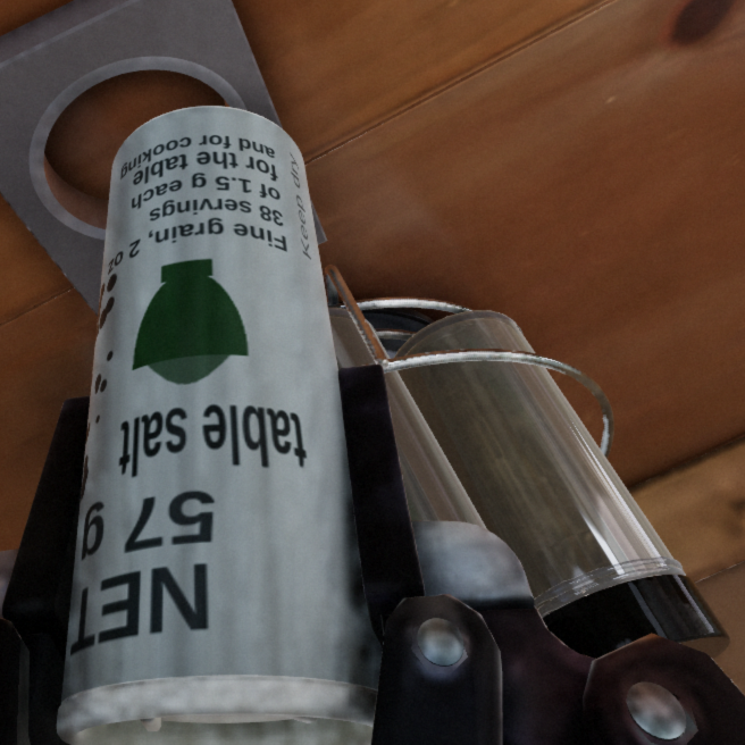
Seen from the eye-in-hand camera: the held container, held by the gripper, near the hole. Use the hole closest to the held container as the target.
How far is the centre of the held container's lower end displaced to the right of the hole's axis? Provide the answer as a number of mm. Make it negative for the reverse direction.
11.9

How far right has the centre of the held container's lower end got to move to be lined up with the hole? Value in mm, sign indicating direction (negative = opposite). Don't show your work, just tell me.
-11.9

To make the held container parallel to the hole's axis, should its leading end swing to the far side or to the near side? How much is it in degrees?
5° to the far side

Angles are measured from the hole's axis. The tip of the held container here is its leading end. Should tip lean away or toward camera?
away

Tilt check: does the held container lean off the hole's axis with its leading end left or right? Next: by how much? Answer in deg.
15° right

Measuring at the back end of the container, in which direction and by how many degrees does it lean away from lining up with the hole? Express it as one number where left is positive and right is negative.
+15°
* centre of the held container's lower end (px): (208, 174)
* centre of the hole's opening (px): (144, 157)
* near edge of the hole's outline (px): (112, 76)
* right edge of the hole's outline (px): (237, 124)
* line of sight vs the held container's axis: 46°
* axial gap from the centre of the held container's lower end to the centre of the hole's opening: 13.3 mm
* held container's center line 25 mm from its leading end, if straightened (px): (240, 253)
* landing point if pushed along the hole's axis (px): (193, 140)
